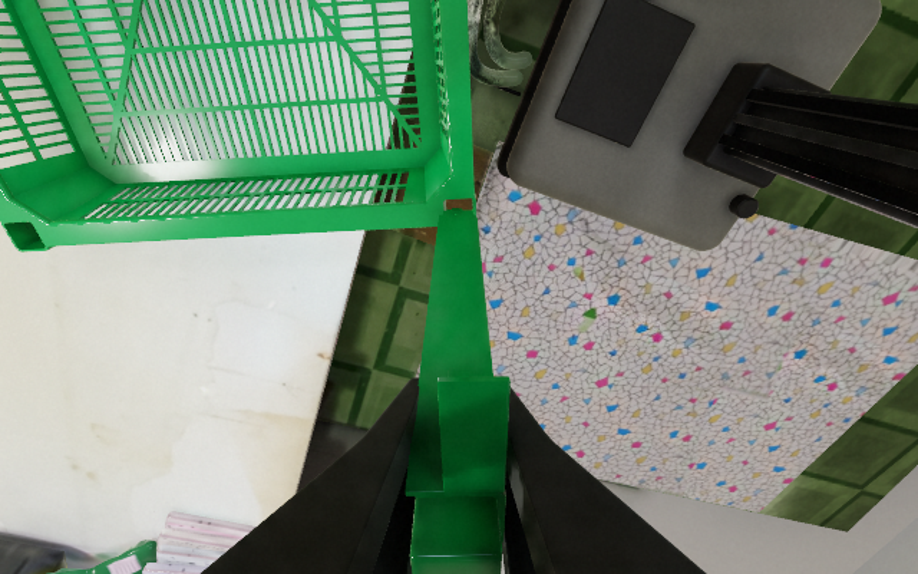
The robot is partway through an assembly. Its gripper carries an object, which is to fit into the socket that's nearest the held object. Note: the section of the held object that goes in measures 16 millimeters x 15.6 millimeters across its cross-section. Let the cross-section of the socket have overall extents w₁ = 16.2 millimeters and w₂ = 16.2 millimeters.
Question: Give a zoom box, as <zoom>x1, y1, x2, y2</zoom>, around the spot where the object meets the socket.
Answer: <zoom>390, 150, 540, 300</zoom>
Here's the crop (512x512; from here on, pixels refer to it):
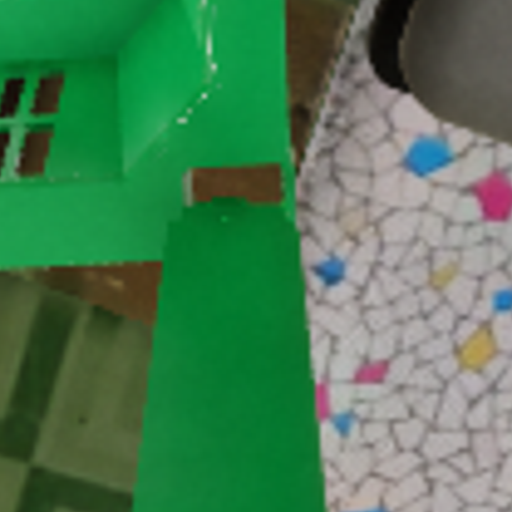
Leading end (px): (235, 252)
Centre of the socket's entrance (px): (236, 215)
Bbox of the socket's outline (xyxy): [182, 163, 289, 265]
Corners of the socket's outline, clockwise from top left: (182, 168), (285, 163), (289, 260), (189, 265)
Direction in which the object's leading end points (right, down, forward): [0.00, -0.49, 0.87]
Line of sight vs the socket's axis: 19 deg
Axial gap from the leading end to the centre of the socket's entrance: 9.8 mm
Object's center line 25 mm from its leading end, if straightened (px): (235, 316)
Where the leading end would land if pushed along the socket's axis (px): (235, 230)

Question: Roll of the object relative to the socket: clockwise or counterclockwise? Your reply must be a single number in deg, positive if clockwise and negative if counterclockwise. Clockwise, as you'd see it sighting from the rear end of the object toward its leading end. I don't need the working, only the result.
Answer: 2

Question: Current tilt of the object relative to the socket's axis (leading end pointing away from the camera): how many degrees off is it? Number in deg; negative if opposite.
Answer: -1

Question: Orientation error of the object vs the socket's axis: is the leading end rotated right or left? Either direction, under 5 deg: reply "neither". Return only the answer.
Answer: neither

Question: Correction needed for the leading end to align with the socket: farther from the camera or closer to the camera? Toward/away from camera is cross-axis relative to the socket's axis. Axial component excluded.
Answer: Closer
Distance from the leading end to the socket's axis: 2.5 mm
